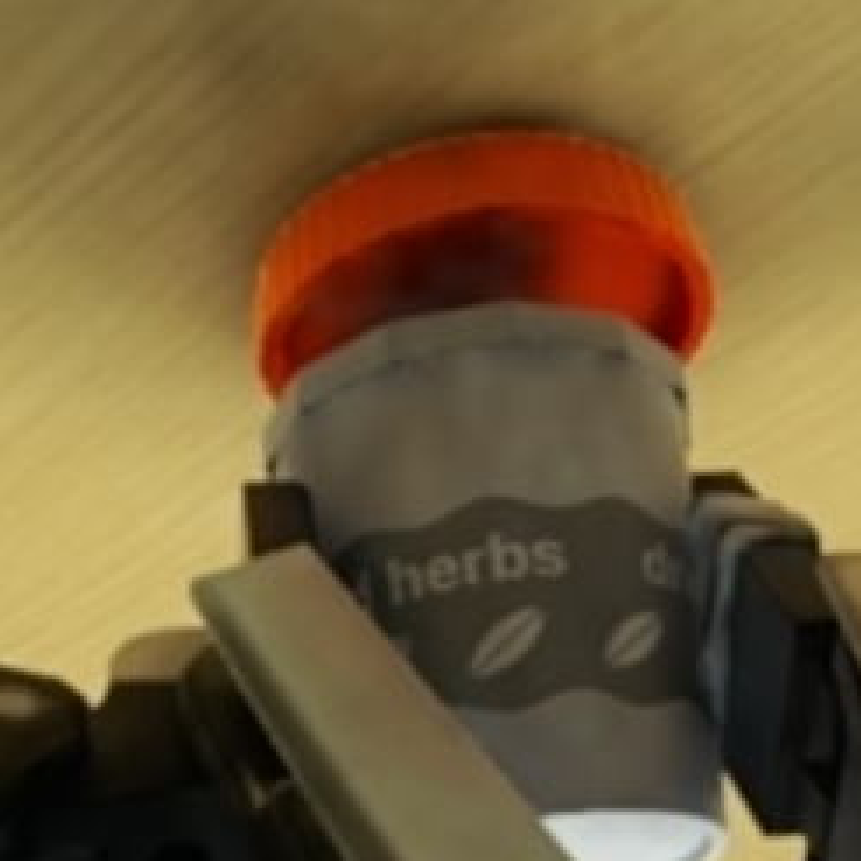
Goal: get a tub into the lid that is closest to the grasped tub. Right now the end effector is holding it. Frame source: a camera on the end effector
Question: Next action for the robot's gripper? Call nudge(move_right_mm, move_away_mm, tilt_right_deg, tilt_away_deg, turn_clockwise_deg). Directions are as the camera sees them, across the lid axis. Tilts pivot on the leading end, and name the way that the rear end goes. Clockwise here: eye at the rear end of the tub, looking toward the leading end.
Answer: nudge(2.8, 3.0, 1, 0, 0)
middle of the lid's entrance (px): (489, 345)
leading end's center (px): (477, 424)
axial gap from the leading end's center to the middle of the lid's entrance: 11.3 mm
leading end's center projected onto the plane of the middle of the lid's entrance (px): (462, 335)
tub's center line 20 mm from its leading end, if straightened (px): (504, 593)
